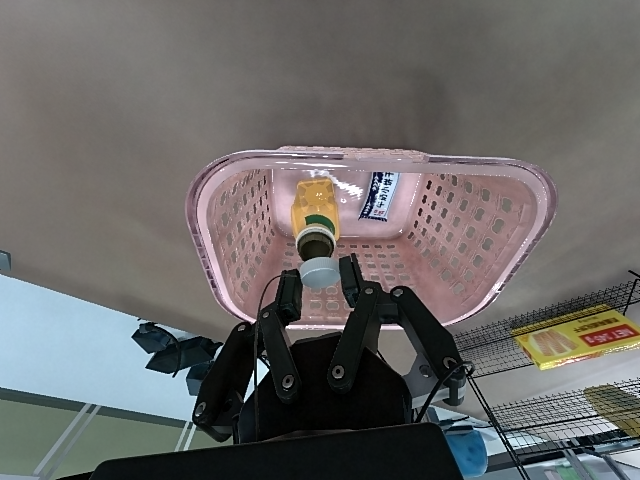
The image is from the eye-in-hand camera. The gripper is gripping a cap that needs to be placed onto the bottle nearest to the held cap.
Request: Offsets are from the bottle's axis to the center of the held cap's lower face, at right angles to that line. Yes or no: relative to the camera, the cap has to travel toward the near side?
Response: Yes
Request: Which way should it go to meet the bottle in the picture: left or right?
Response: Left
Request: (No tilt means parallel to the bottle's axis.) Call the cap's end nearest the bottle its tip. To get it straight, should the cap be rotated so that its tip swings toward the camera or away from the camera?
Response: Away from the camera
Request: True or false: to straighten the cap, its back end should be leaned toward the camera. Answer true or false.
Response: true
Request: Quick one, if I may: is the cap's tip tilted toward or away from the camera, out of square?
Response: Toward
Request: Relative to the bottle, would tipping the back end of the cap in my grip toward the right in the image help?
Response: No
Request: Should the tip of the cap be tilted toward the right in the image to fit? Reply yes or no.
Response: yes
